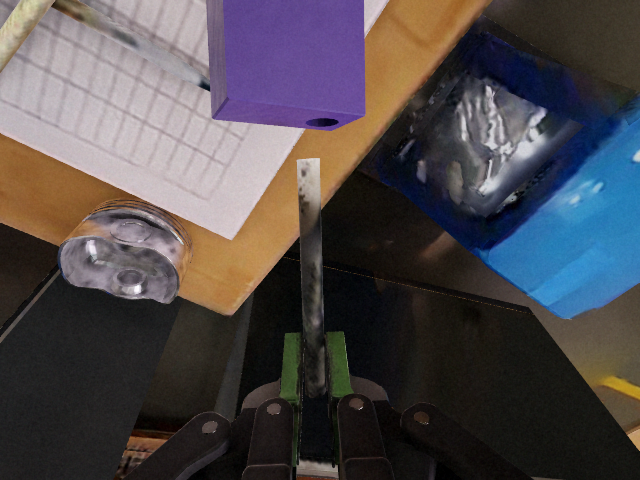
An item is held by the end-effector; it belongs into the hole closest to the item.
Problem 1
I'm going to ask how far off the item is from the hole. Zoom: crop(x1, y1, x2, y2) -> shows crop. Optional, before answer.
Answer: crop(210, 100, 380, 270)
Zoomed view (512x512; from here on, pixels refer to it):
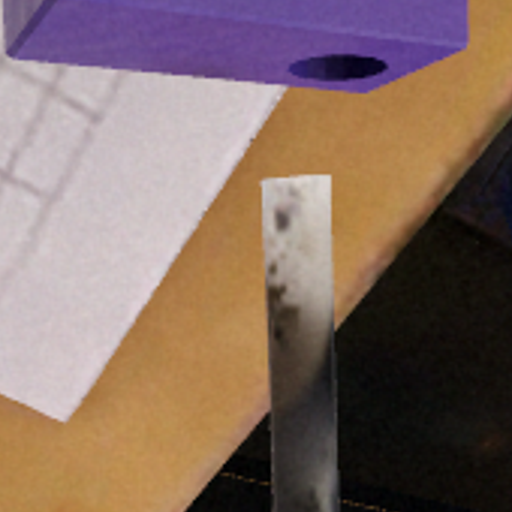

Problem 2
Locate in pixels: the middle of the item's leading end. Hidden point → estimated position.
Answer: (295, 176)

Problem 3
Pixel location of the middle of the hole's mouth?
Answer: (337, 68)

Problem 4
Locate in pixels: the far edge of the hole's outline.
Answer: (336, 80)

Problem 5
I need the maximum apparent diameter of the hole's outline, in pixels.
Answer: 100 px

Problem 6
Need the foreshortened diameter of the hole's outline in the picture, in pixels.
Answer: 25 px

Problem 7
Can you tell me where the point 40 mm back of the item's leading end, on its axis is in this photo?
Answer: (305, 477)

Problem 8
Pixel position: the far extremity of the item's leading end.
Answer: (296, 178)

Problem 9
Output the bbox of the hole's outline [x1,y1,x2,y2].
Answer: [287, 55, 387, 80]

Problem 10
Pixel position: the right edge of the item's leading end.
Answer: (330, 175)

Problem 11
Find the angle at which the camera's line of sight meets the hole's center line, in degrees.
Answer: 76 degrees

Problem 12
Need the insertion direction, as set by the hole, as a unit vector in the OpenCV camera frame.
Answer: [-0.02, -1.00, -0.08]

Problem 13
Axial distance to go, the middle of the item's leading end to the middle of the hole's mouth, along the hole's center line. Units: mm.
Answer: 13.2 mm

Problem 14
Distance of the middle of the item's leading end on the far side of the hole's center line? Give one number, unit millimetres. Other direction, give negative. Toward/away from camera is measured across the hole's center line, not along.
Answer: 1.8

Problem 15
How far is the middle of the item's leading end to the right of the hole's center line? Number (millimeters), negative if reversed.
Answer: -5.7

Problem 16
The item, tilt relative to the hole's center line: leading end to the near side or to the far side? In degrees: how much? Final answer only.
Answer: near side, 5 degrees

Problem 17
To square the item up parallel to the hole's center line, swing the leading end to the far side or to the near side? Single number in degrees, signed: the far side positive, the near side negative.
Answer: 5
